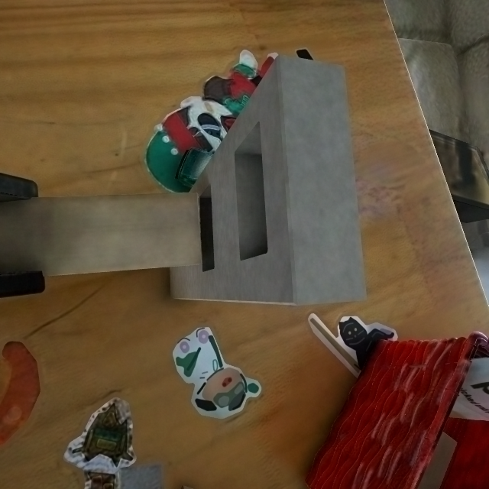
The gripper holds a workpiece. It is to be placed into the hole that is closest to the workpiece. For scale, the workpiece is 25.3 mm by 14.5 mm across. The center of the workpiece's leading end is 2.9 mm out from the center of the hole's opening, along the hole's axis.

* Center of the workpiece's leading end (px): (198, 229)
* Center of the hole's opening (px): (206, 229)
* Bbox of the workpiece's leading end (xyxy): [194, 191, 202, 264]
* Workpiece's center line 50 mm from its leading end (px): (49, 237)
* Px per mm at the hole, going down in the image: 2.7
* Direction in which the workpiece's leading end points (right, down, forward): [0.97, -0.06, 0.21]
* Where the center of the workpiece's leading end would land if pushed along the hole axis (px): (206, 229)

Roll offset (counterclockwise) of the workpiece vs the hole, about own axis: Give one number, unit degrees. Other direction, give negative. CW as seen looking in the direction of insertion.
-6

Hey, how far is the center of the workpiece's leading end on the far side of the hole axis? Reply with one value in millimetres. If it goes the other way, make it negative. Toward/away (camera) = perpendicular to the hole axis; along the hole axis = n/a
0.1

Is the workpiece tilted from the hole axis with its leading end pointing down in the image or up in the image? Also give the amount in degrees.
Up, 3°

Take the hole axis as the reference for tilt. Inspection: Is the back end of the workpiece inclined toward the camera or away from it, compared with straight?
The back end is inclined 7° away from the camera.
